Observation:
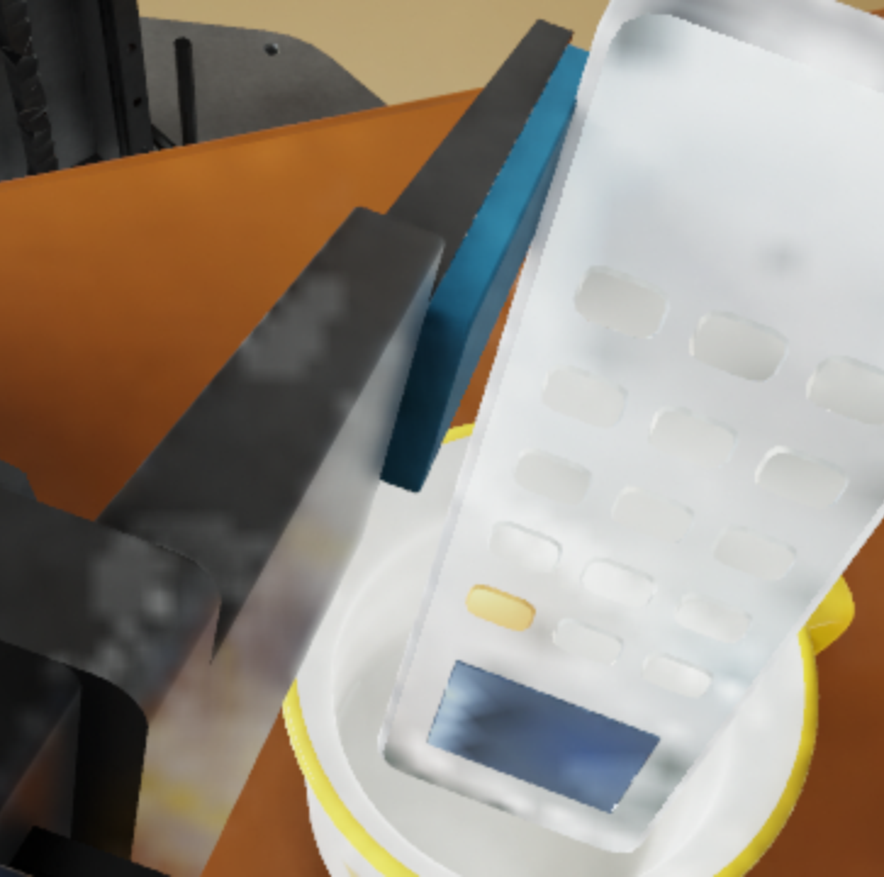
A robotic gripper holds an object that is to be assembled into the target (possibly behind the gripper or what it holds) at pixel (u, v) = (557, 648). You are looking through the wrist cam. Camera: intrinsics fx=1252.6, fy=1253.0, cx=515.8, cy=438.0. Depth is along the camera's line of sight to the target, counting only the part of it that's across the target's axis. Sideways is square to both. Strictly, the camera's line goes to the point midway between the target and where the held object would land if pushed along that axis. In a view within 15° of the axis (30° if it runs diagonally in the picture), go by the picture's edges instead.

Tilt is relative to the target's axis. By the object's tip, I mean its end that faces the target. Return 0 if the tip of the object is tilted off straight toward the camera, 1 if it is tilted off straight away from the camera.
0
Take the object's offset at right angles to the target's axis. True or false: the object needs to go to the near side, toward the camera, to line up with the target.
False
